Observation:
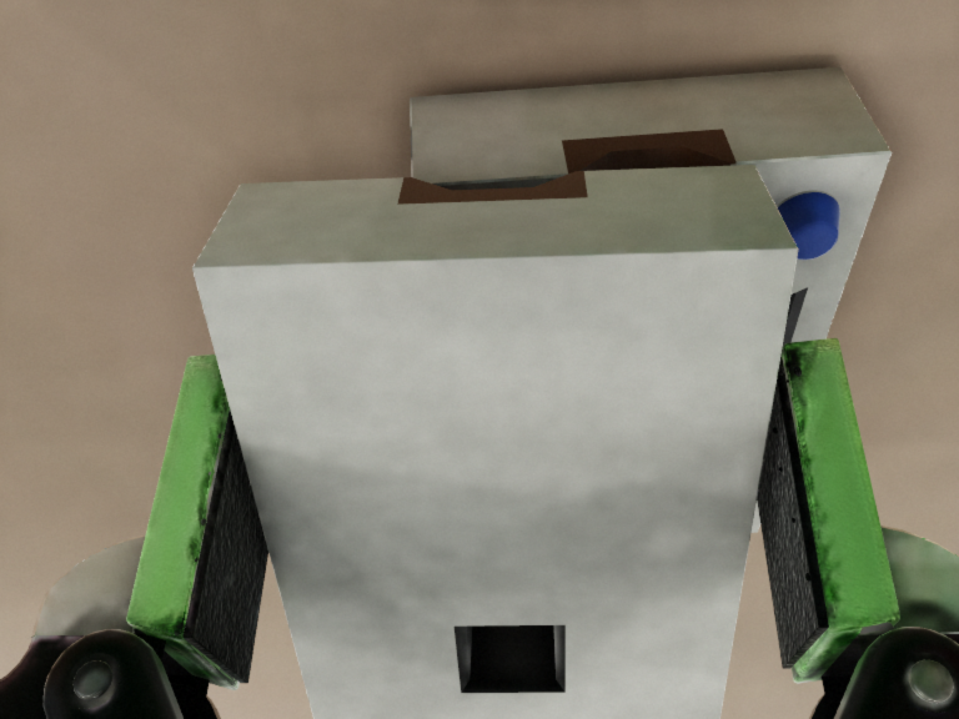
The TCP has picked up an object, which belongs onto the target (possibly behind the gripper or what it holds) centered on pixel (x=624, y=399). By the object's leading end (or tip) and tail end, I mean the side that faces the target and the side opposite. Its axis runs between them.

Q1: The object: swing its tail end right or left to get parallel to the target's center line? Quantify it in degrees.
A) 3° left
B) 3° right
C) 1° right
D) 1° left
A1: B
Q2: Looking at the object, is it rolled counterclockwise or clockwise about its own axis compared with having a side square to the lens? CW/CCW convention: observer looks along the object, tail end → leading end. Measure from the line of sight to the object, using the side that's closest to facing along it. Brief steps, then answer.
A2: Across its leading end, its midline runs from (302,469) to (717,461)
Square to the camera, that would run from (301,462) to (716,468)
So it's rolled about 3° counterclockwise
Answer: Counterclockwise
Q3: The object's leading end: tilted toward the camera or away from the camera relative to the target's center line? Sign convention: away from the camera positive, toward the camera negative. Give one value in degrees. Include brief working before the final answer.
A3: If it were straight, the object would be seen about 55° from end-on
It's seen about 42° from end-on
Its tail end leans 55 - 42 = 13° toward the camera, so its leading end points away from the camera
Answer: +13
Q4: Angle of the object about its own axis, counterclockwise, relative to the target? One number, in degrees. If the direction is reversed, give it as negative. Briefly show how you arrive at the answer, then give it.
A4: Across its leading end, its midline runs from (302,469) to (717,461)
Matched to the target, that would run from (302,468) to (717,462)
So it's rolled about 0°
Answer: 0
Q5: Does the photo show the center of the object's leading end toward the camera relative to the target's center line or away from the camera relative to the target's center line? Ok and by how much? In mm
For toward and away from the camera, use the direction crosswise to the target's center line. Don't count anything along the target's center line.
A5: Toward, 9.3 mm
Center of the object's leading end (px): (507,465)
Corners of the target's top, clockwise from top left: (407,184), (897,149), (759,533), (454,556)
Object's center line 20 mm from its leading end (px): (506,560)
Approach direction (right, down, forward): [-0.06, -0.75, 0.66]
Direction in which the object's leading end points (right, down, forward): [0.03, -0.58, 0.81]
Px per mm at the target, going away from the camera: 3.5
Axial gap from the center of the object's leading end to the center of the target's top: 16.8 mm
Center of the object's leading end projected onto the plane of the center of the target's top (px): (499,384)
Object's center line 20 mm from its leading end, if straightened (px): (518,578)
